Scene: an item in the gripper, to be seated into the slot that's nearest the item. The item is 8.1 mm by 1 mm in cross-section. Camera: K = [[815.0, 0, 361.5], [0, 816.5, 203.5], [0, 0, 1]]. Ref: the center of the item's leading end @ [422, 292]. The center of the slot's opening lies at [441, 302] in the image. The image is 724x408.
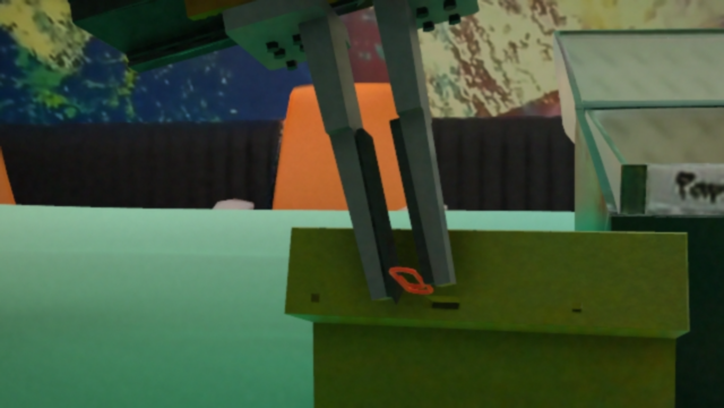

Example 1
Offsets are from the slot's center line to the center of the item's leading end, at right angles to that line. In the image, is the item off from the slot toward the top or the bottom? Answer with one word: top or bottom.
top
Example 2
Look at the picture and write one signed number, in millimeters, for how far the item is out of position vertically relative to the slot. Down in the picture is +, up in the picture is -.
-2.3 mm
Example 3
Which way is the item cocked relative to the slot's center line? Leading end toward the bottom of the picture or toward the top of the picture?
Down
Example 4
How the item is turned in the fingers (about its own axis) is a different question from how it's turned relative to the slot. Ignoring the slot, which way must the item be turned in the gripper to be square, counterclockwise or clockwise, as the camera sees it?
It must be turned counterclockwise in the gripper.
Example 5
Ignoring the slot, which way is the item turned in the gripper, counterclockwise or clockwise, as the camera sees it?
It's turned clockwise in the gripper.
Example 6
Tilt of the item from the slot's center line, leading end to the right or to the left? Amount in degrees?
Right, 1°
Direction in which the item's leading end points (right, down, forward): [0.25, 0.31, 0.92]
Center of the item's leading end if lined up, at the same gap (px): [437, 300]
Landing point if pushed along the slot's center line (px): [425, 294]
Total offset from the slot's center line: 0.50 cm
